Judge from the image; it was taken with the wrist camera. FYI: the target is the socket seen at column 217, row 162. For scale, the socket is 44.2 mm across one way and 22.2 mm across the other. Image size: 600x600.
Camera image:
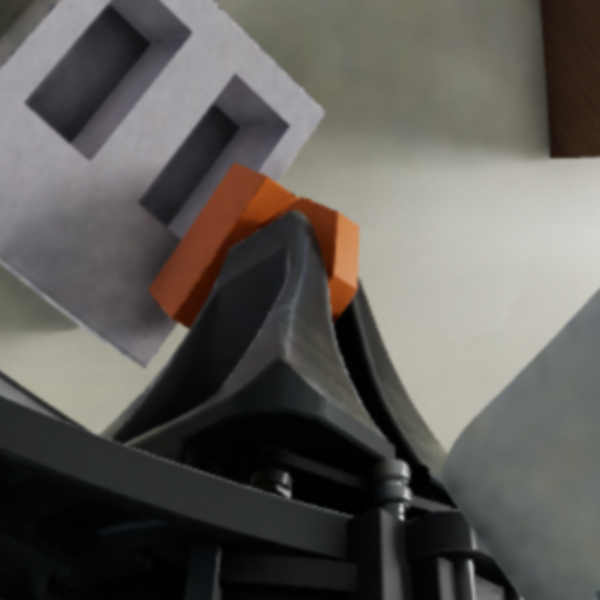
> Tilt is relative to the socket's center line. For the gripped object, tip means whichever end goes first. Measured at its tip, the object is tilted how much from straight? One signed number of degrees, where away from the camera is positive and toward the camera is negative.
+4.8°
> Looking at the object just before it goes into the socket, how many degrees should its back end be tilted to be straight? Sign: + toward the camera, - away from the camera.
-4.8°
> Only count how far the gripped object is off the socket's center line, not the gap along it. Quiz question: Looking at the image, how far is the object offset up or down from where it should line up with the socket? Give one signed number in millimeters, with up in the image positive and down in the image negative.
-21.1 mm
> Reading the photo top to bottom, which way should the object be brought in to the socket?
Toward the top
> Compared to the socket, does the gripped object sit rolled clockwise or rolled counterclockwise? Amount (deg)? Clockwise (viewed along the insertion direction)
6.7° counterclockwise
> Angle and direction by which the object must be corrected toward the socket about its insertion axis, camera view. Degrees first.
6.7° clockwise
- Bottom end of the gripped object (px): (217, 243)
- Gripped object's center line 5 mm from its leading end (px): (224, 248)
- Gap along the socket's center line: 6.6 mm
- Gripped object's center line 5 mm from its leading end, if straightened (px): (226, 246)
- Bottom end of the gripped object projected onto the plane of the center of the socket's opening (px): (206, 241)
